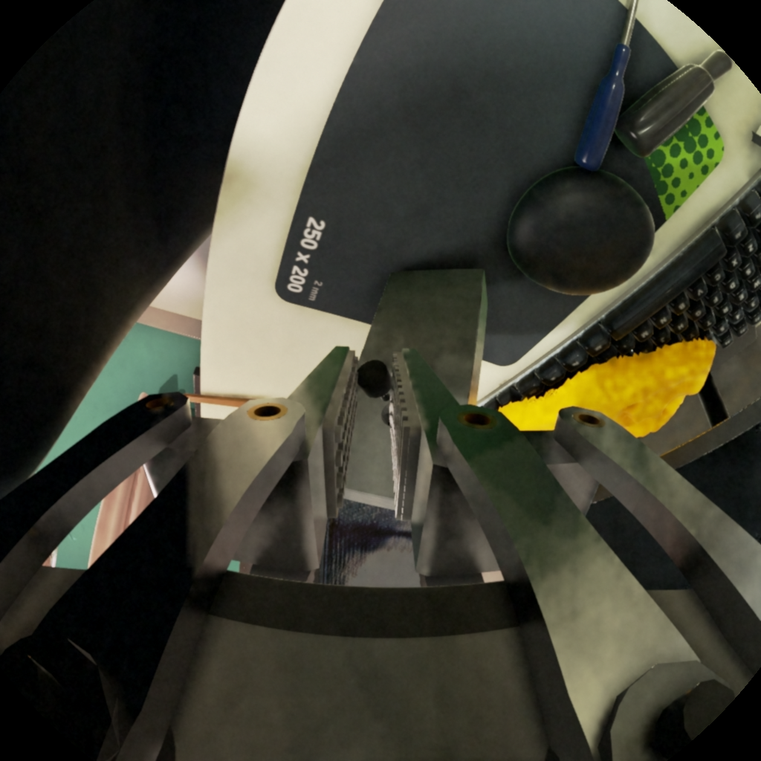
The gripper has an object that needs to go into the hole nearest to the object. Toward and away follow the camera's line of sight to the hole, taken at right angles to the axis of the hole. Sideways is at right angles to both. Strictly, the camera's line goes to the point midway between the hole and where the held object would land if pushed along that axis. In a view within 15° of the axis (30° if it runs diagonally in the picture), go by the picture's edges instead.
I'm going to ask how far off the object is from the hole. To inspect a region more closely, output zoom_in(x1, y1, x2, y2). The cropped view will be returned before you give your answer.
zoom_in(330, 360, 440, 470)
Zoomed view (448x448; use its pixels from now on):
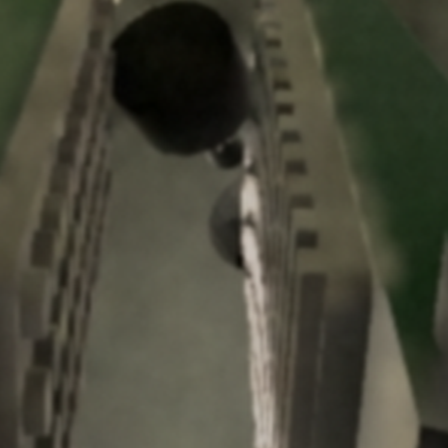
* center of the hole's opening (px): [264, 218]
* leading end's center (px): [229, 155]
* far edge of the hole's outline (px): [239, 176]
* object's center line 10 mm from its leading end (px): [191, 94]
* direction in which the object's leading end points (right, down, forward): [0.32, 0.54, 0.78]
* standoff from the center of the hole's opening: 19.8 mm
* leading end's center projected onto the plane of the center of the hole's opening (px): [287, 253]

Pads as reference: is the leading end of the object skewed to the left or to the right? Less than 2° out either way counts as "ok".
right

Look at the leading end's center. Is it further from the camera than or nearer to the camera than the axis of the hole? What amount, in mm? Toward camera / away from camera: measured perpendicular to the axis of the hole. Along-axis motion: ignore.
4.8 mm nearer
